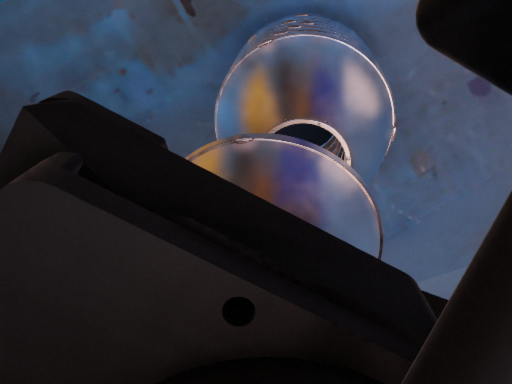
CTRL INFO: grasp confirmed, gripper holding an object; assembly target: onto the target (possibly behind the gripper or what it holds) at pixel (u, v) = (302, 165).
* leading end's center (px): (266, 237)
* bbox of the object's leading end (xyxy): [154, 132, 383, 322]
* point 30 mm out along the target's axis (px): (301, 205)
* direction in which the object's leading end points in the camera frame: [0.12, -0.51, 0.85]
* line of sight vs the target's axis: 21.9°
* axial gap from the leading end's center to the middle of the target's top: 1.82 cm
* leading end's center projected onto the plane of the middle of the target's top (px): (270, 211)
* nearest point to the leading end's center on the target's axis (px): (302, 188)
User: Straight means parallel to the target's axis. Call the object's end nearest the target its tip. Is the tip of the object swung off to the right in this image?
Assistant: Yes.
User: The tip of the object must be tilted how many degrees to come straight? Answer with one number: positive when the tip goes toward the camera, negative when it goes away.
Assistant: -6.1°
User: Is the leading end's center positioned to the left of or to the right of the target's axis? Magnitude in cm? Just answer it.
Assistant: left, 0.94 cm
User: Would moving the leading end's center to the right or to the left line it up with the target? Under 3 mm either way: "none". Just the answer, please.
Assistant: right
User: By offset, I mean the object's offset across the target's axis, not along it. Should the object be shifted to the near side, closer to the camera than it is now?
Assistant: Yes
